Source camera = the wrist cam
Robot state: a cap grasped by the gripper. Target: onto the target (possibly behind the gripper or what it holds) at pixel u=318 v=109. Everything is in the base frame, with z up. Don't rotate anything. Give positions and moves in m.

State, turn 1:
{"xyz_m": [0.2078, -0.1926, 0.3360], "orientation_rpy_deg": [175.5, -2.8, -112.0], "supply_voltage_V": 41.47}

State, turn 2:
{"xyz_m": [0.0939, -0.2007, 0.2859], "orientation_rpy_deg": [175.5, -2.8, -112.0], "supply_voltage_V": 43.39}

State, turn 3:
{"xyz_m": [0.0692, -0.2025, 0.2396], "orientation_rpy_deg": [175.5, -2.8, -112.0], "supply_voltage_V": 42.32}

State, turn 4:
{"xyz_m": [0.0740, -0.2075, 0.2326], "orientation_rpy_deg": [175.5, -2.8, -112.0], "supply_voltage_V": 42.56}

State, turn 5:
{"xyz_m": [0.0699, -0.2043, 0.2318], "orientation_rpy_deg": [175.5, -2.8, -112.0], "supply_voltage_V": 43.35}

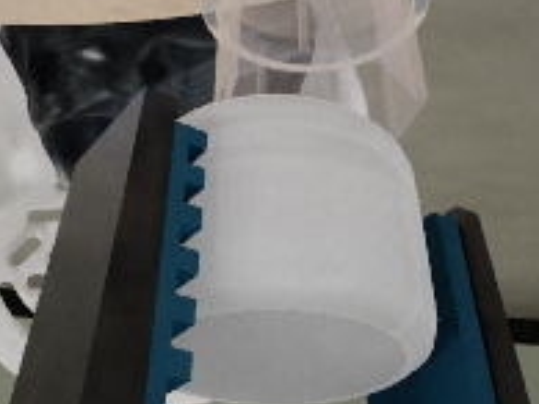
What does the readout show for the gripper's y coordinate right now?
-0.2043
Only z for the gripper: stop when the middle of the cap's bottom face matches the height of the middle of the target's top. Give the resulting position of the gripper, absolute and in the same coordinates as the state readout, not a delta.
[0.0699, -0.2043, 0.2244]
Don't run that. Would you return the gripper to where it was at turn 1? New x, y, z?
[0.2078, -0.1926, 0.3360]
